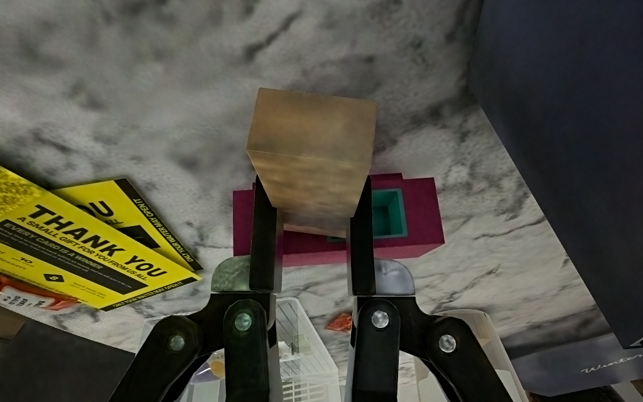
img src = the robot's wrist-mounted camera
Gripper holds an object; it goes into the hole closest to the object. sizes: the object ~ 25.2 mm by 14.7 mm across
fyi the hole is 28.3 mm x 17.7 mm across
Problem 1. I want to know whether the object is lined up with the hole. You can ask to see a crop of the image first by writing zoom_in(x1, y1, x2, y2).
zoom_in(180, 30, 480, 330)
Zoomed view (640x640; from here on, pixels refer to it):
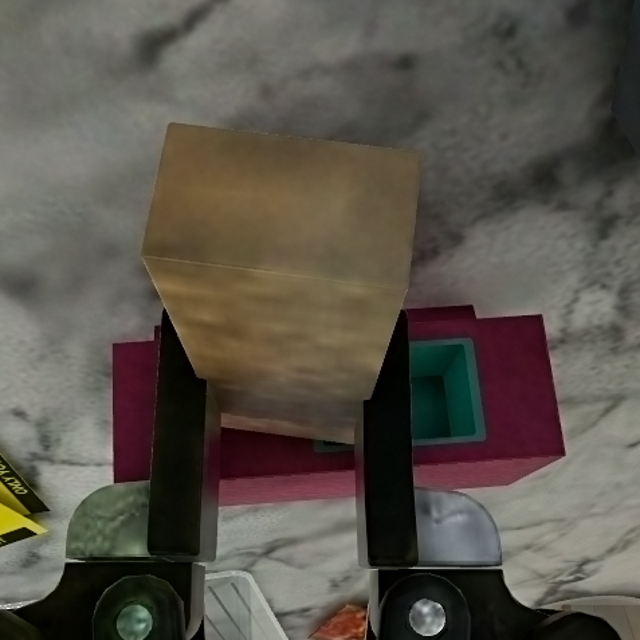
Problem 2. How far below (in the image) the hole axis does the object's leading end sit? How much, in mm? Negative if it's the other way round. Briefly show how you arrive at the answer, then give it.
Leading end at (292, 397), hole at (394, 394)
Gap along the axis ≈ 0.5 mm
Pushed straight in, it lands at (292, 398)
Its miss has a component of 4.5 px down in the image
Scale that way ≈ 5.21 px/mm
Offset = 4.5 / 5.21 = 0.9 mm
Final answer: 0.9
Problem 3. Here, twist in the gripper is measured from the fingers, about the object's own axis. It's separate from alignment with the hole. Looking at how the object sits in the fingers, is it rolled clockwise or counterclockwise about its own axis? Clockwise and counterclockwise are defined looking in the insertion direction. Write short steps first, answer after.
Across its leading end, its midline runs from (225, 388) to (360, 406)
Square in the fingers, that would run from (224, 397) to (360, 397)
So it's rolled about 8° clockwise
Final answer: clockwise
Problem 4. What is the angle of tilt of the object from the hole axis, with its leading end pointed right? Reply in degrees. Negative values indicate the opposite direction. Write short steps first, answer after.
Leading end at (292, 397)
50 mm back along its center line: (288, 299)
If it were straight, that would be at (291, 302)
The difference has a component of 3.1 px left
At about 7.98 px/mm, that's 3.1 / 7.98 = 0.4 mm
Its rear end leans asin(0.4 / 50) = 0° that way
Final answer: 0
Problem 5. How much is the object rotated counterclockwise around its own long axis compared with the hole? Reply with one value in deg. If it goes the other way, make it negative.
-12
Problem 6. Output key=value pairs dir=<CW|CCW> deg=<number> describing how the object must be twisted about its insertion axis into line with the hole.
dir=CCW deg=12
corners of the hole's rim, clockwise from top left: (315, 353), (463, 343), (476, 435), (323, 446)
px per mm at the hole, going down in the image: 5.2
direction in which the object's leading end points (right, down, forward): [0.00, 0.29, 0.96]
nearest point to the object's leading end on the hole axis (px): (395, 393)
